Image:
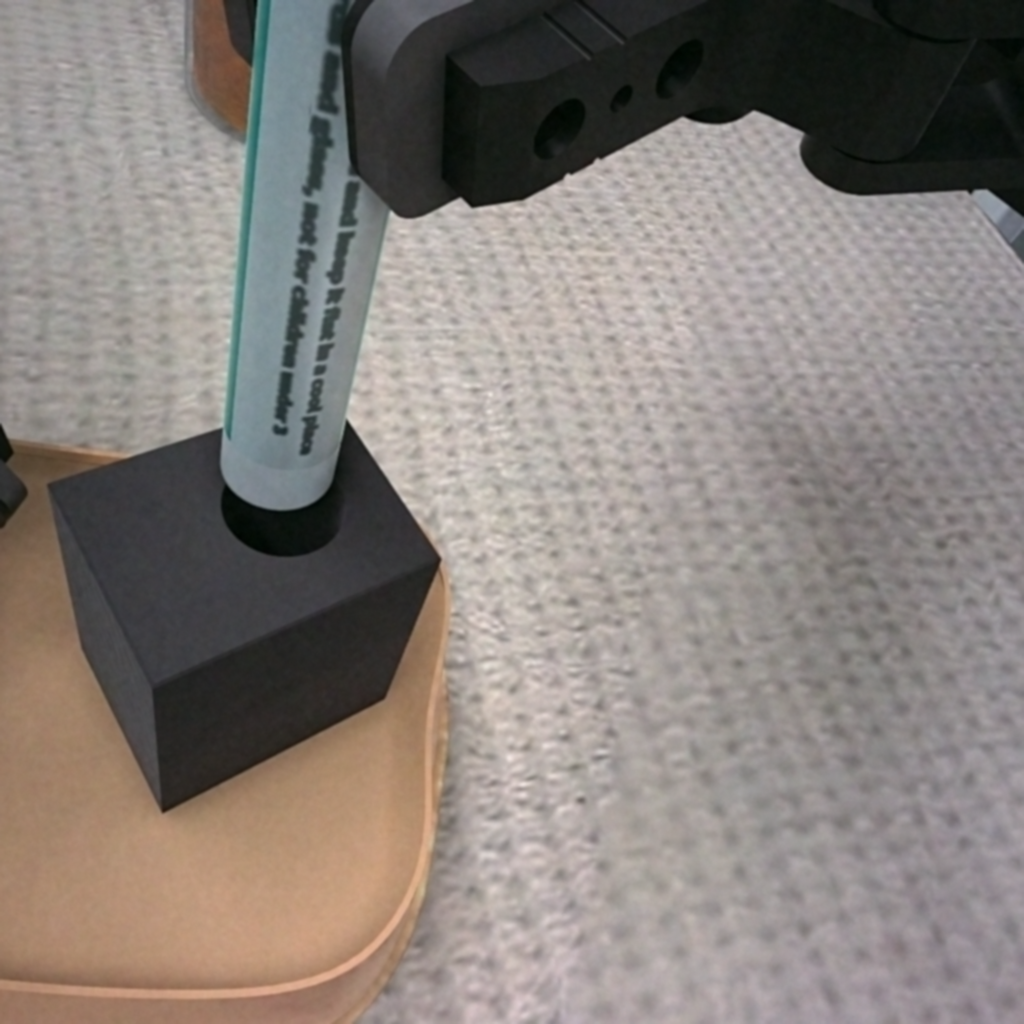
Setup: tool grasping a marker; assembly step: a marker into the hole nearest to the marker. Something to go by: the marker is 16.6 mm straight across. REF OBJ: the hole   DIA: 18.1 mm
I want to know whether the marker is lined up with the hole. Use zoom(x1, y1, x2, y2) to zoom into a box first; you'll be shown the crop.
zoom(0, 130, 490, 620)
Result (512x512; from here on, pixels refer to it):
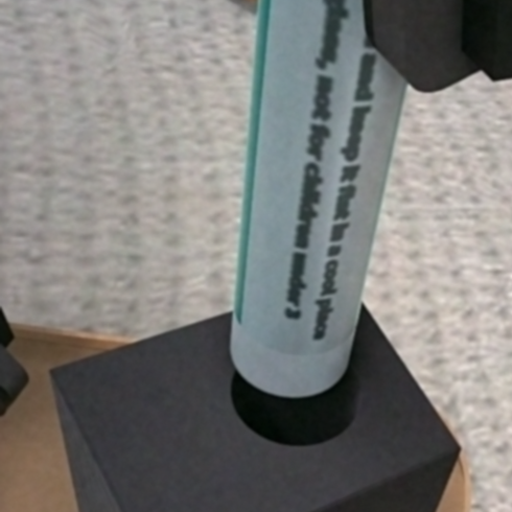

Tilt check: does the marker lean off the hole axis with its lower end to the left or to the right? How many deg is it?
Left, 1°

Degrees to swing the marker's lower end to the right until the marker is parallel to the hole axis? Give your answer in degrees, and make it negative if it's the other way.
1

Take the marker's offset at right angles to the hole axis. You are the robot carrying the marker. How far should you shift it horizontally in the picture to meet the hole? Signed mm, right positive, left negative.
+1.7 mm

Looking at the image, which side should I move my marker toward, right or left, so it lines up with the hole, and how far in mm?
Right, 1.7 mm

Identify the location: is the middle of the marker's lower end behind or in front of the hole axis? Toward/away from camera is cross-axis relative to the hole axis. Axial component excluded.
Behind

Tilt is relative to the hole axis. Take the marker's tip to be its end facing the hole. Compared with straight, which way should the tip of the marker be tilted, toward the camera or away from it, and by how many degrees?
Away from the camera, 3°

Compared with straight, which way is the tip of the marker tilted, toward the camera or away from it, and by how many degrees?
Toward the camera, 3°
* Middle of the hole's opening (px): (297, 391)
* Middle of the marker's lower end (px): (290, 352)
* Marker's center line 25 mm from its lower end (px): (308, 228)
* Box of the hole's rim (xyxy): [230, 340, 361, 446]
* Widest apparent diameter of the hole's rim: 131 px
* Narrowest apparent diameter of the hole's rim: 105 px
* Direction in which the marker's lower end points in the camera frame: [-0.28, 0.59, 0.76]
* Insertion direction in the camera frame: [-0.27, 0.55, 0.79]
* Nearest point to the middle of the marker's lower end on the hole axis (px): (297, 388)
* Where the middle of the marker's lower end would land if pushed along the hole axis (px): (289, 355)
